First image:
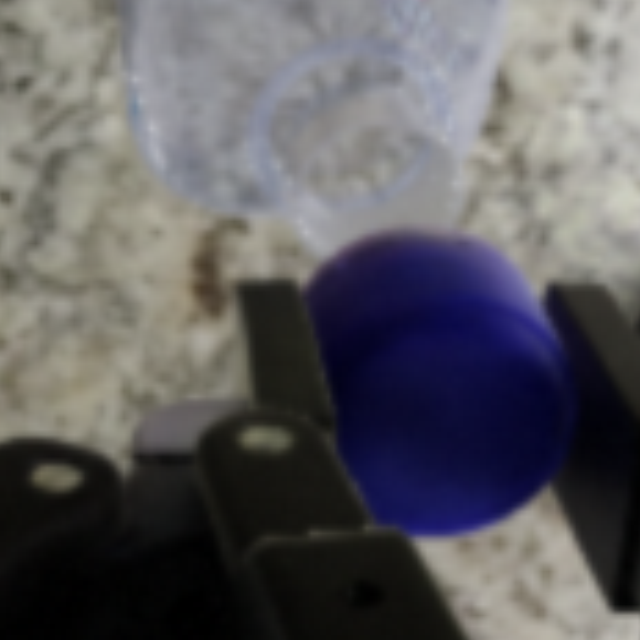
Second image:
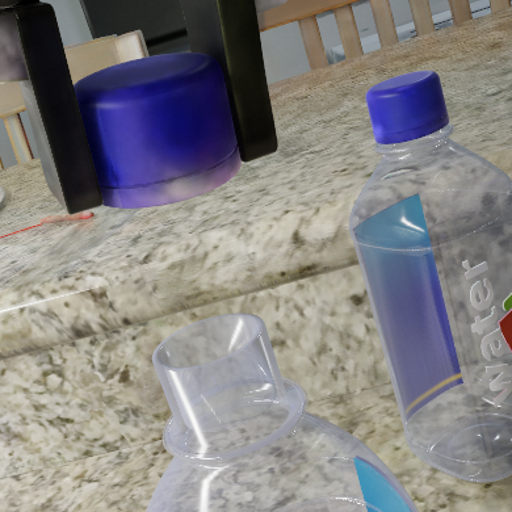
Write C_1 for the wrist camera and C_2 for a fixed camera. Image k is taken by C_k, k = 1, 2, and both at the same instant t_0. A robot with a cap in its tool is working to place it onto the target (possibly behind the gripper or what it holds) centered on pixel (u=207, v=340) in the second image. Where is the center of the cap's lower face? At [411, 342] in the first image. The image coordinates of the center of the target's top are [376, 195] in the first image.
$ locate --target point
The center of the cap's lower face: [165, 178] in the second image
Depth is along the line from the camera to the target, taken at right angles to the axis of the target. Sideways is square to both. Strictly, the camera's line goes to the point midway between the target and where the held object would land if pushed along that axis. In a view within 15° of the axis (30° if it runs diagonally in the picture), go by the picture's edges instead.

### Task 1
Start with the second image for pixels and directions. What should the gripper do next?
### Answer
Tilt the cap's tail end 6.3° left and 7.0° farther from the camera, pivoting on its leading end. Shift the cap 2.9 mm left and 1.7 mm closer to the camera. Then push it straight on.
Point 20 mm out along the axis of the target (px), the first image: [408, 268]
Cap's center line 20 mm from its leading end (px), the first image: [440, 424]
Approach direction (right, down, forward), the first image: [-0.09, -0.53, 0.84]
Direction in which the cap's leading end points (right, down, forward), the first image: [-0.01, -0.41, 0.91]
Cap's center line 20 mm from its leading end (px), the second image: [143, 78]
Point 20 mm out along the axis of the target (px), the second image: [177, 255]
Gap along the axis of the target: 35.5 mm
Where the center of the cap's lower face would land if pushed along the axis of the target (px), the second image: [219, 333]
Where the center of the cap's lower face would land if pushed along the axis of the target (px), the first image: [353, 202]
